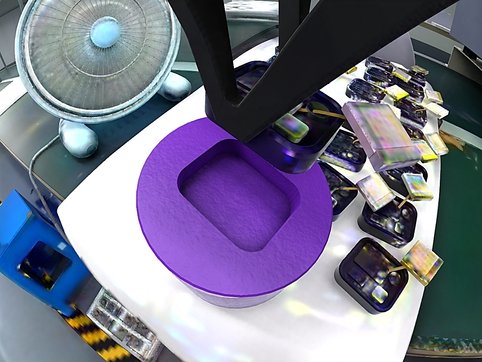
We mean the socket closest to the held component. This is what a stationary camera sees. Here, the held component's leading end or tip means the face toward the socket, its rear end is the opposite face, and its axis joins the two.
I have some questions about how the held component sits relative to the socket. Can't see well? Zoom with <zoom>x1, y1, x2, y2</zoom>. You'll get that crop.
<zoom>130, 30, 390, 290</zoom>
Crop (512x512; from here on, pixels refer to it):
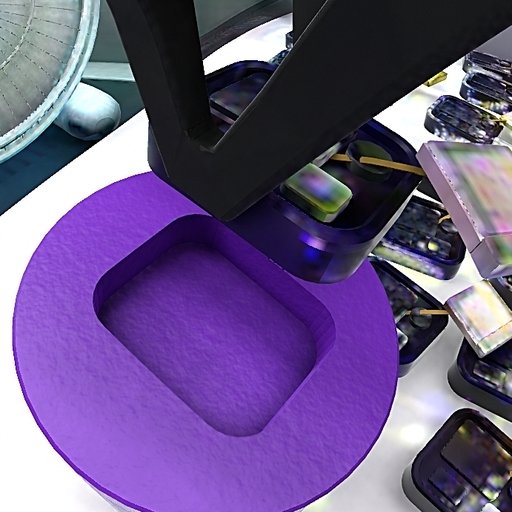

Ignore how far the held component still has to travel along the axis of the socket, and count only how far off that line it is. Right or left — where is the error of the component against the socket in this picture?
Right

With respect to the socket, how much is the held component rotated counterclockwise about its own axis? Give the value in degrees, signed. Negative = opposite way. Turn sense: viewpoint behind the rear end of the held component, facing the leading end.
0

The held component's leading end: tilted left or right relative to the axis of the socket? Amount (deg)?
3° right

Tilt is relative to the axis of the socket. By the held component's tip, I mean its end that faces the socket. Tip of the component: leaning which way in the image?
Right

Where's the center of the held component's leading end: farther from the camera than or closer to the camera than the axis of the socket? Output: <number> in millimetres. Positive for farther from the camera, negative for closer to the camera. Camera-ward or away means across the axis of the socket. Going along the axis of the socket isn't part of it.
19.7

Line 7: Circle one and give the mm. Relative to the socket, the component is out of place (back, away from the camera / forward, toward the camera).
Back, away from the camera, 19.7 mm

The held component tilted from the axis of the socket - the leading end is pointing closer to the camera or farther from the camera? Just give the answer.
Closer

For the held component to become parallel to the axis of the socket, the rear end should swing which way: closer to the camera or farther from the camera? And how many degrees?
2° closer

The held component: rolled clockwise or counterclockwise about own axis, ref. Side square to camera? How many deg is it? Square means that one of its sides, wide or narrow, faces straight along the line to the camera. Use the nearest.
24° clockwise
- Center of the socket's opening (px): x=218, y=312
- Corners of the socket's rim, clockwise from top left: x=74, y=296, x=198, y=202, x=350, y=326, x=244, y=456
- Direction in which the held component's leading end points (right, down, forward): [-0.14, 0.53, 0.84]
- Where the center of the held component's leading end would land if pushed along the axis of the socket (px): x=249, y=252
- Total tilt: 4°
